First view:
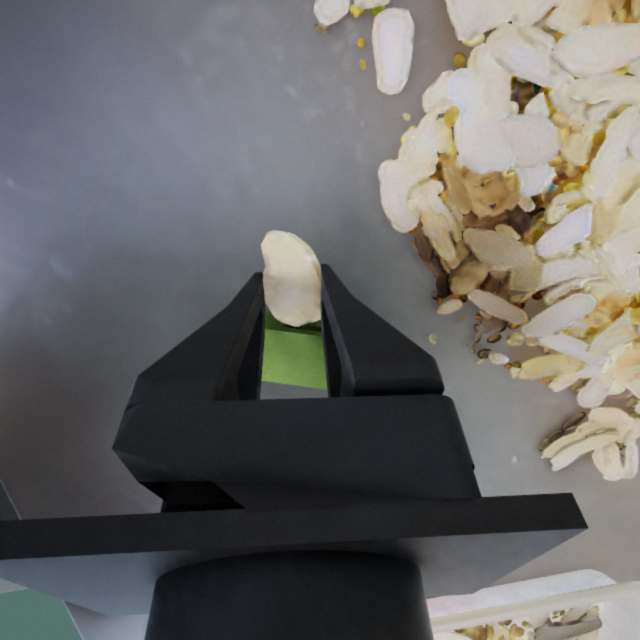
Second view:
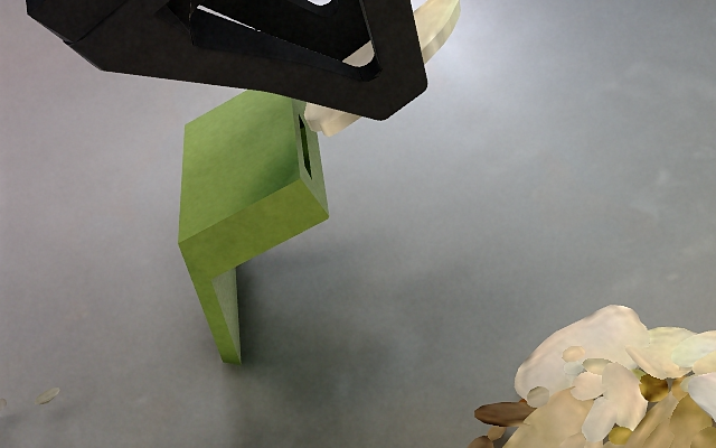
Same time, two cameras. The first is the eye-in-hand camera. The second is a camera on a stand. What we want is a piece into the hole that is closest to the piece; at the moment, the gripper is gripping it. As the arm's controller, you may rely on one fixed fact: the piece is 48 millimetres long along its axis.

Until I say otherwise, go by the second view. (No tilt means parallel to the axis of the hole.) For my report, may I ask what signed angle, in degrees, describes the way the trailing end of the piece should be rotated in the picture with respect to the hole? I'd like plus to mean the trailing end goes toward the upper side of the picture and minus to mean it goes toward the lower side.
-11°
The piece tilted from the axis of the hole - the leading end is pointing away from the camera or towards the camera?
Towards
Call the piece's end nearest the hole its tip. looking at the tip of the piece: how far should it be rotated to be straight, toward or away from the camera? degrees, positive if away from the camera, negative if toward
+4°
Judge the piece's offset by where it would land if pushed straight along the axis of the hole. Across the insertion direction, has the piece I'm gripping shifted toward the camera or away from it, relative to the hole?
It has shifted away from the camera.
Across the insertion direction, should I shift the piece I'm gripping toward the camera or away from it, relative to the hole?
I should shift it toward the camera.
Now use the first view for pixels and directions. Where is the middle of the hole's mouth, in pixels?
(313, 328)
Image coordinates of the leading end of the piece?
(300, 325)
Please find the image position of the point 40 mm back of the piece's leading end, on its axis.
(285, 248)
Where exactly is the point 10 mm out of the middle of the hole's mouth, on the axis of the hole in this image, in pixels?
(314, 310)
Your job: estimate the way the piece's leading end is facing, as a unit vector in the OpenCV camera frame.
[0.10, 0.70, 0.70]
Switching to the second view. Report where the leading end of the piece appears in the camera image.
(307, 124)
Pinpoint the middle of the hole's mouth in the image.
(304, 144)
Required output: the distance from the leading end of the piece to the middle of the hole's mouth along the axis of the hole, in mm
2 mm
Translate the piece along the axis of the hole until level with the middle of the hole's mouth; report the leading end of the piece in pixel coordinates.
(300, 127)
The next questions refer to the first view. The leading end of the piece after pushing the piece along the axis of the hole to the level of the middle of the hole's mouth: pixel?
(299, 329)
